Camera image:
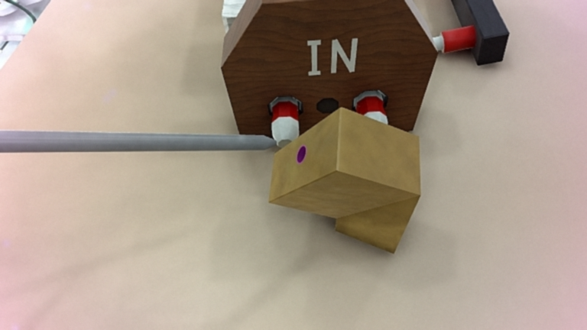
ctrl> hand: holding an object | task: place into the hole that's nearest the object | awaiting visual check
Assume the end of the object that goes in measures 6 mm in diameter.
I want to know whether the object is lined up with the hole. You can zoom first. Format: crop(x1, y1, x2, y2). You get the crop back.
crop(180, 80, 320, 220)
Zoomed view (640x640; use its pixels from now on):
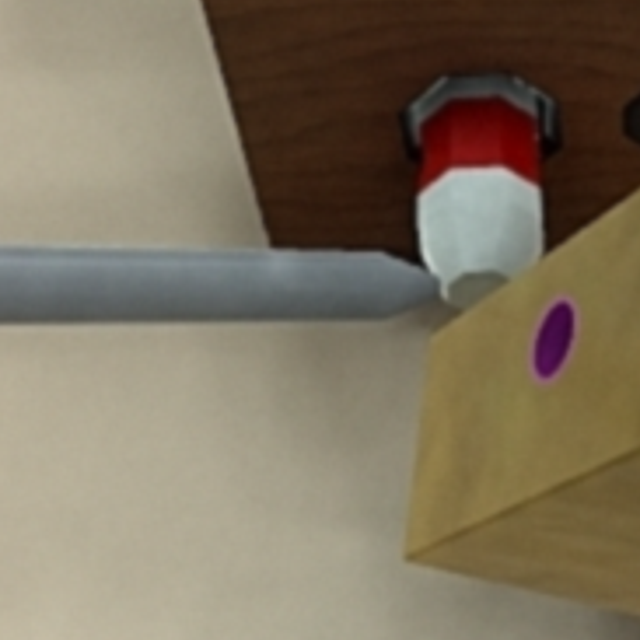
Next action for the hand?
Swing the object's rear end 14° toward the top of the picture and 14° away from the viewer, pivoting on its leading end. Shift the object 1 mm toward the bottom of the picture and 7 mm toward the viewer. Then slide it straight in.
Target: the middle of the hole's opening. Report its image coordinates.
[553, 339]
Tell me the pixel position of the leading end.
[436, 287]
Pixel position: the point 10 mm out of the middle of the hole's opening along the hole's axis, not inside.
[449, 308]
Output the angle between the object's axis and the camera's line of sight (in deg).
57°
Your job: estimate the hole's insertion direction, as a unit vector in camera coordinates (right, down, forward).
[0.88, 0.25, 0.41]
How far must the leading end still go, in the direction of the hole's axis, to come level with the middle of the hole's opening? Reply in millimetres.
9 mm
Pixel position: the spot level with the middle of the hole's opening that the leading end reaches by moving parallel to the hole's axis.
[525, 314]
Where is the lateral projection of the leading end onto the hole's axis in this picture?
[461, 311]
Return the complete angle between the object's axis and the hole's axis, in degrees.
20°
